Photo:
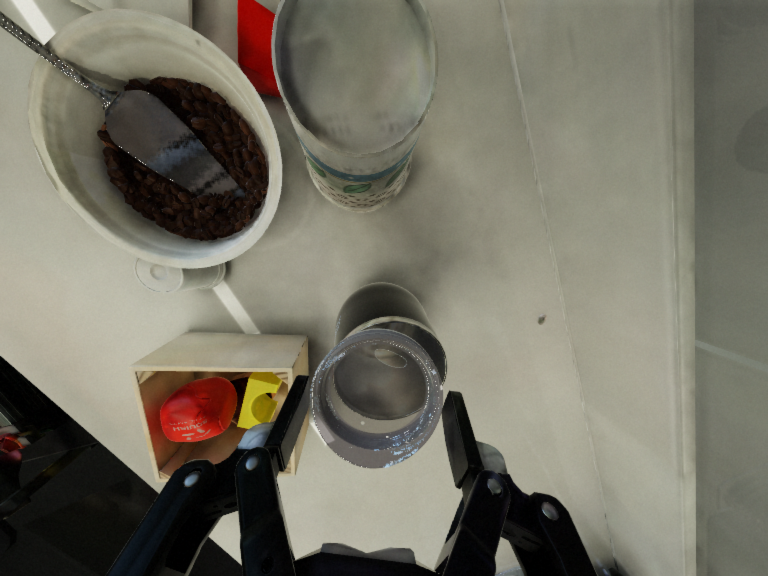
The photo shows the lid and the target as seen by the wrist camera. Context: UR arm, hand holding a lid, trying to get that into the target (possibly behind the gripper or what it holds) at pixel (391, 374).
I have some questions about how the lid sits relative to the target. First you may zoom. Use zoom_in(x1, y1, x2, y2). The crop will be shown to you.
zoom_in(250, 250, 500, 500)
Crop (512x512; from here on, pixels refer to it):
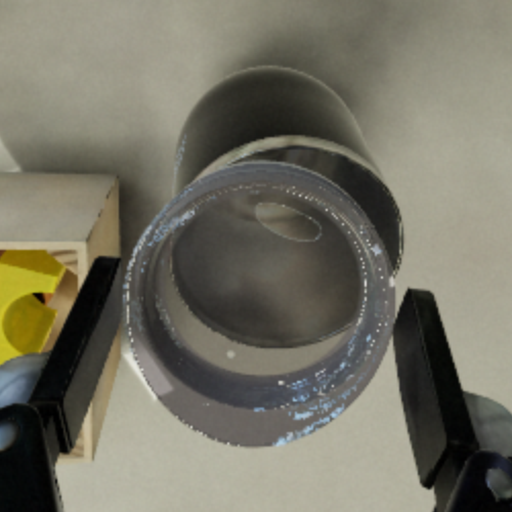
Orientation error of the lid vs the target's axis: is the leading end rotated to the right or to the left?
Right
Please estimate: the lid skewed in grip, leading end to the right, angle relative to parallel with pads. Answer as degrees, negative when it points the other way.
0
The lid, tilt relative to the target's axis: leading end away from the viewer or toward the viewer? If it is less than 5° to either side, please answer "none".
Away
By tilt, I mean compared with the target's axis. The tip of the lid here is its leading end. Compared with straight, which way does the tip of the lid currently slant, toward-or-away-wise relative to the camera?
Away from the camera
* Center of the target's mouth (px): (289, 254)
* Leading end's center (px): (261, 273)
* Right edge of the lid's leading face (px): (379, 257)
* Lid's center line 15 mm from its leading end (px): (260, 302)
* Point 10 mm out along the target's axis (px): (293, 274)
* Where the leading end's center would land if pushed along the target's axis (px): (259, 255)
